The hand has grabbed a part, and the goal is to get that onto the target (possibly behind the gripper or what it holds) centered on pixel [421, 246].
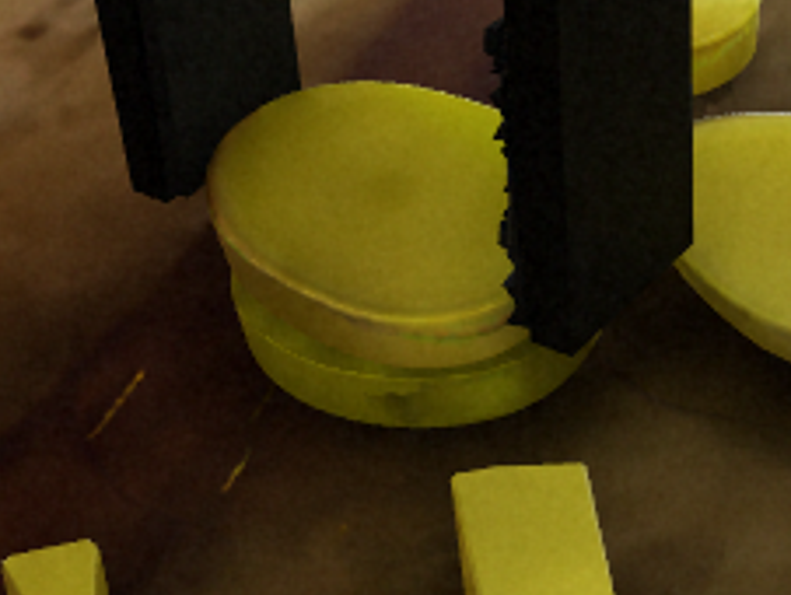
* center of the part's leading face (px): x=396, y=249
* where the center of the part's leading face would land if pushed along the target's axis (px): x=398, y=266
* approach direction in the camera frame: [0.14, 0.73, 0.67]
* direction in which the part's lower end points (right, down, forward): [0.19, 0.68, 0.71]
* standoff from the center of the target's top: 3 mm

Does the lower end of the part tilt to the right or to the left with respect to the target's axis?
right

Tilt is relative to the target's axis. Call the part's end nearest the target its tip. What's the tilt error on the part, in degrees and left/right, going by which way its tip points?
2° right

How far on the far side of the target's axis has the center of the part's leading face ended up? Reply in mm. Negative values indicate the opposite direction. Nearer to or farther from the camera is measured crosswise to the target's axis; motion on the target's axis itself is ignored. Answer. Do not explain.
-4

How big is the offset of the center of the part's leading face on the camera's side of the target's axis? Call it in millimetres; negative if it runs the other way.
+4
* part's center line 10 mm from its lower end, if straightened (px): x=389, y=190
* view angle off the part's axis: 50°

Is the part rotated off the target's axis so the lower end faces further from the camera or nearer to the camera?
further

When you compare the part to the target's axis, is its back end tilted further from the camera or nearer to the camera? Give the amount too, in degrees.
nearer, 4°
